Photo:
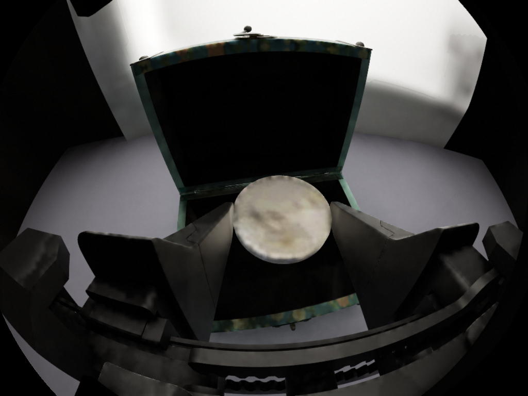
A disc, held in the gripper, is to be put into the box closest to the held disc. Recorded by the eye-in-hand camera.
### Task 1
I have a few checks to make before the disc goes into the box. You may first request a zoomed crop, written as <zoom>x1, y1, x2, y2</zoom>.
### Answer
<zoom>160, 76, 480, 396</zoom>
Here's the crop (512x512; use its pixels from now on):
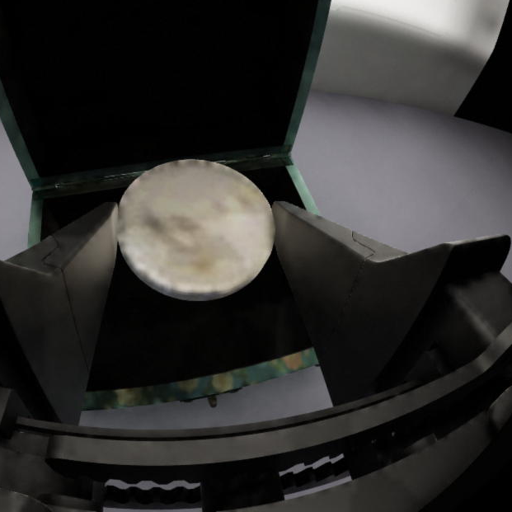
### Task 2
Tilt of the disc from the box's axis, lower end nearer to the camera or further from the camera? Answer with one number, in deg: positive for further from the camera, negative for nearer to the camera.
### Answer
-3
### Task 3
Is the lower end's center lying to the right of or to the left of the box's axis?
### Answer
right
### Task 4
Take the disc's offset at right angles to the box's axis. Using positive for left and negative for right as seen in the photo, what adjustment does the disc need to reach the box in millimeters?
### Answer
+1.8 mm
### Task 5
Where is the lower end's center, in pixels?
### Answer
(195, 229)
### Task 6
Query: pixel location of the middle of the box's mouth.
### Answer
(186, 266)
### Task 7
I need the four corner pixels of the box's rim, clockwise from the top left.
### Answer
(43, 199), (285, 165), (354, 331), (42, 393)
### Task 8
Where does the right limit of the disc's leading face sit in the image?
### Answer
(269, 238)
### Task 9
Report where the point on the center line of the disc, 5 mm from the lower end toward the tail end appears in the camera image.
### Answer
(196, 222)
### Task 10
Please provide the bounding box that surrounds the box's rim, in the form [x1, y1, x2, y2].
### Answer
[42, 165, 354, 393]
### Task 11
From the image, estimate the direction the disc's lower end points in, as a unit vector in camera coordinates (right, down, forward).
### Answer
[-0.02, 0.63, 0.78]
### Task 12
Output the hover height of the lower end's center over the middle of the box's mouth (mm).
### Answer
36.1 mm
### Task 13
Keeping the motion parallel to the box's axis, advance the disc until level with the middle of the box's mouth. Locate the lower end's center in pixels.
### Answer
(190, 268)
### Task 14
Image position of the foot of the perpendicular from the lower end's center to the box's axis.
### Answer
(190, 227)
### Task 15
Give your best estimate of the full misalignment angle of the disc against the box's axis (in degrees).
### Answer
3°
